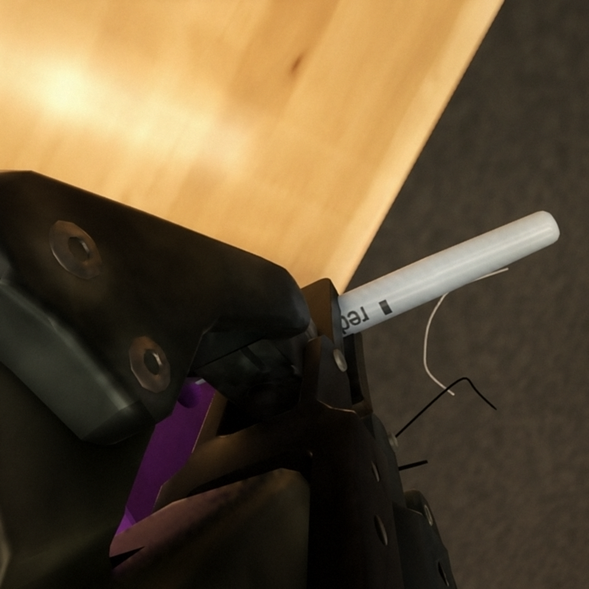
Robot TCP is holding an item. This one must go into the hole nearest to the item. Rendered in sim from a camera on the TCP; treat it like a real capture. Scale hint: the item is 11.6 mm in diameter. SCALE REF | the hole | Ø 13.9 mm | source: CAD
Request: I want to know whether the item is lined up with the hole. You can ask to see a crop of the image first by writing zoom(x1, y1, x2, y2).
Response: zoom(130, 340, 230, 440)
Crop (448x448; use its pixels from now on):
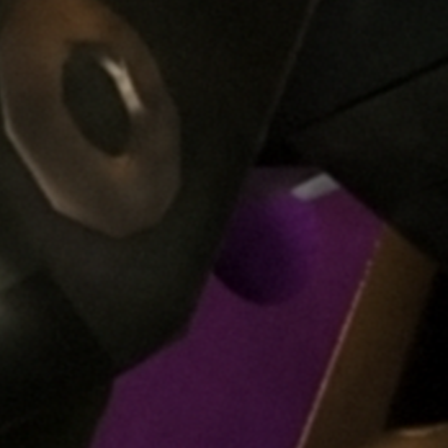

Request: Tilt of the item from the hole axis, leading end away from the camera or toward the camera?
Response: Toward

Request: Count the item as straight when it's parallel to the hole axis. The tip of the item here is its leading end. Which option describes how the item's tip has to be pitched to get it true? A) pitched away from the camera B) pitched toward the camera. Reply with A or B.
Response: A

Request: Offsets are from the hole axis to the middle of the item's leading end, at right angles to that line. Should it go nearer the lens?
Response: Yes

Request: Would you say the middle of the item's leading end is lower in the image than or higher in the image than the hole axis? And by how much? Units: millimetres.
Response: 0 mm
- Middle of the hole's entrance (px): [250, 208]
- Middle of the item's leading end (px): [291, 187]
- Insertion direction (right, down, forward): [-0.84, 0.42, 0.35]
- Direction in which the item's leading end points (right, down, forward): [-0.86, 0.41, 0.31]
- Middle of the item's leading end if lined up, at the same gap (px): [270, 199]
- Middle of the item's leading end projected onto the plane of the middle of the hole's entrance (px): [272, 196]
